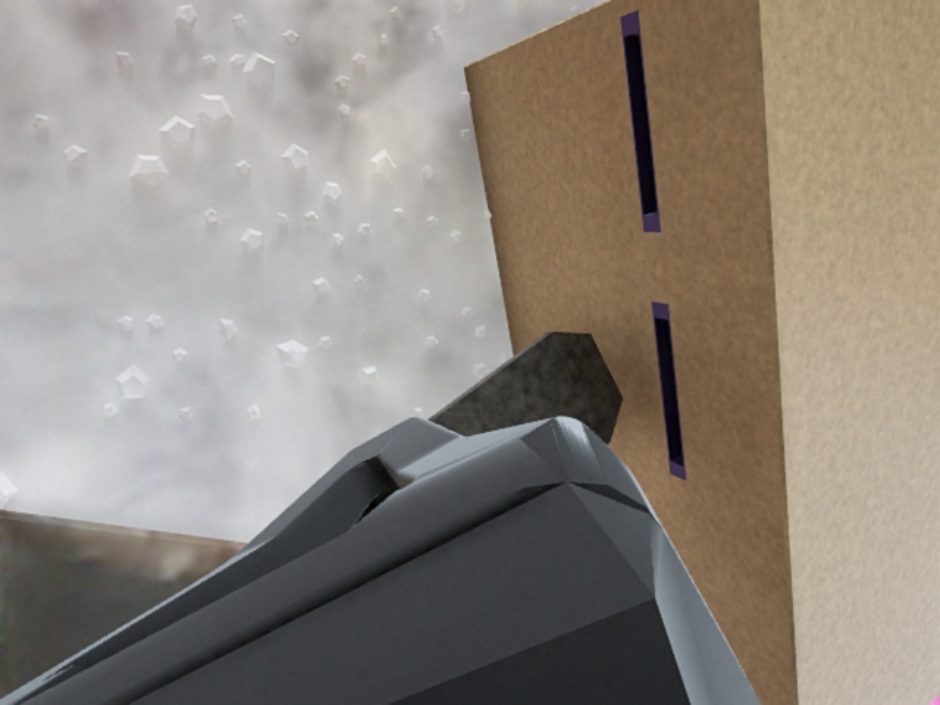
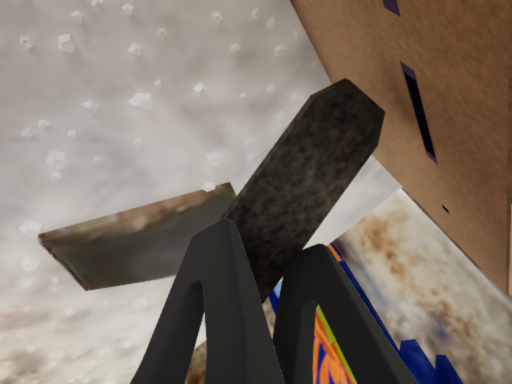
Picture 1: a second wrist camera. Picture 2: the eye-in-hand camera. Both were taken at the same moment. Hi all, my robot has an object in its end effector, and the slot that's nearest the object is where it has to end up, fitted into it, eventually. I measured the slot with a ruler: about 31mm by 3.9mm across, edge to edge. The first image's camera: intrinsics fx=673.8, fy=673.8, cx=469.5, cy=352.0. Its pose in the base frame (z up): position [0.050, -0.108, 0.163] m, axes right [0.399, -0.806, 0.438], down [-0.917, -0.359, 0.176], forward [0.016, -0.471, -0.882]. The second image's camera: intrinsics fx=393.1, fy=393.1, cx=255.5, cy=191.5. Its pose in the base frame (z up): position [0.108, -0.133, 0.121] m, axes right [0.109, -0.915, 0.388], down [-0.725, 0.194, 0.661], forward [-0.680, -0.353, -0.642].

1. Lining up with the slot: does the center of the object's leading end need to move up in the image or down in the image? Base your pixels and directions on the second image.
down

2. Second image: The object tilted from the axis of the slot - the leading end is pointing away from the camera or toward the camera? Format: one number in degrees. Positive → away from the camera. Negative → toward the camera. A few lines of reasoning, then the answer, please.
If it were straight, the object would be seen about 78° from end-on
It's seen about 83° from end-on
Its tail end leans 83 - 78 = 5° away from the camera, so its leading end points toward the camera
=> -5

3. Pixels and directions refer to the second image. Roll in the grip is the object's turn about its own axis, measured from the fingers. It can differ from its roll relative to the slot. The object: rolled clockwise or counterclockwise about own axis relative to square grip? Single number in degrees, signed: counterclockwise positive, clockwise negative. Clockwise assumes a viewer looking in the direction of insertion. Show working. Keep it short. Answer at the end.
Across its leading end, its midline runs from [344, 76] to [385, 112]
Square in the fingers, that would run from [345, 77] to [384, 112]
So it's rolled about 1° counterclockwise
=> 1

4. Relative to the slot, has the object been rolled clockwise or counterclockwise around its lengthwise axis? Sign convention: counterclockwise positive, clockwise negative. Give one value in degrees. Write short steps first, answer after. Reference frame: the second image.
Across its leading end, its midline runs from [344, 76] to [385, 112]
Matched to the slot, that would run from [348, 78] to [381, 110]
So it's rolled about 9° counterclockwise
=> 9

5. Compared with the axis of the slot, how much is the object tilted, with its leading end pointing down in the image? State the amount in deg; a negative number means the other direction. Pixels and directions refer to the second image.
-17

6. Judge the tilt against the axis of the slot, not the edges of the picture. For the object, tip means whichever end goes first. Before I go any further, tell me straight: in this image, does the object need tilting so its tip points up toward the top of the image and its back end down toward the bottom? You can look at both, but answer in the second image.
No

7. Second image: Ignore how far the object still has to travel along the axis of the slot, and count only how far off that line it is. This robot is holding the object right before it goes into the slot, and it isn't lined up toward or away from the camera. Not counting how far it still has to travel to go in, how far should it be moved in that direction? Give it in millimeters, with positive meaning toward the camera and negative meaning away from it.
+3.9 mm

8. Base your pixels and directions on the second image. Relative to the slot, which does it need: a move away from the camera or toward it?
toward
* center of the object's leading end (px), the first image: [603, 366]
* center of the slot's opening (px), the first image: [669, 393]
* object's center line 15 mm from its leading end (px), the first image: [556, 407]
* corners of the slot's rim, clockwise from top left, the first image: [654, 317], [668, 319], [683, 466], [670, 460]
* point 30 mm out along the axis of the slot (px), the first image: [541, 444]
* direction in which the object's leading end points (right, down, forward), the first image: [0.72, -0.54, 0.44]
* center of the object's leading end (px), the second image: [366, 95]
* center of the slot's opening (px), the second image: [421, 119]
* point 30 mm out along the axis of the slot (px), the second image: [319, 195]
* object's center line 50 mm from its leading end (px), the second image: [254, 248]
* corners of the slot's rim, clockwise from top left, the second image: [403, 71], [415, 80], [435, 158], [425, 149]
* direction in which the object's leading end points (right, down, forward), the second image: [0.56, -0.80, -0.22]
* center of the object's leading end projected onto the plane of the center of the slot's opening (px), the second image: [385, 80]
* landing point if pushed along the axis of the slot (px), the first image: [625, 358]

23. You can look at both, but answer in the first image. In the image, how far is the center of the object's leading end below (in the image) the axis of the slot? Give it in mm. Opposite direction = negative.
-9.8

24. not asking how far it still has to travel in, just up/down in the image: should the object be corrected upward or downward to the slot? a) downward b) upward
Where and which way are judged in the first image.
a
